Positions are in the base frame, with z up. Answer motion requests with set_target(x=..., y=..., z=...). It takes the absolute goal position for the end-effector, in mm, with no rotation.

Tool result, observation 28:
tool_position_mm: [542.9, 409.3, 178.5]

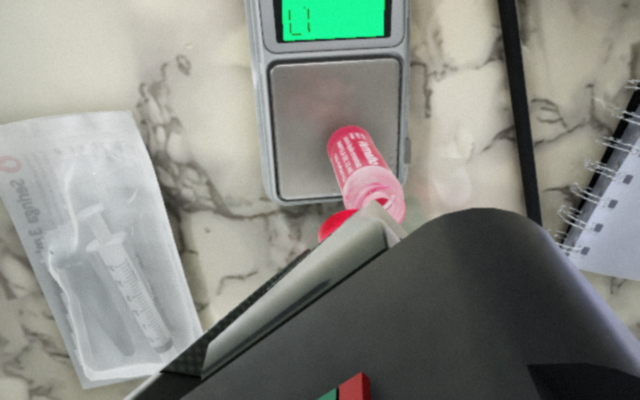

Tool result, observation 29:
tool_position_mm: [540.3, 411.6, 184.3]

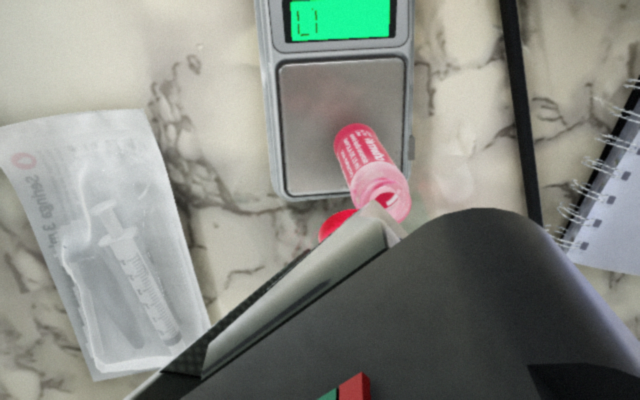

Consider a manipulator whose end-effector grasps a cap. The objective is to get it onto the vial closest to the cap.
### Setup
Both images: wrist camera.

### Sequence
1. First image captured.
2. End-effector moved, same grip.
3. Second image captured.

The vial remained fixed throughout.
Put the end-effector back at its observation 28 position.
set_target(x=542.9, y=409.3, z=178.5)
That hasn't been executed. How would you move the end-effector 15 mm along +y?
set_target(x=540.3, y=426.6, z=184.3)
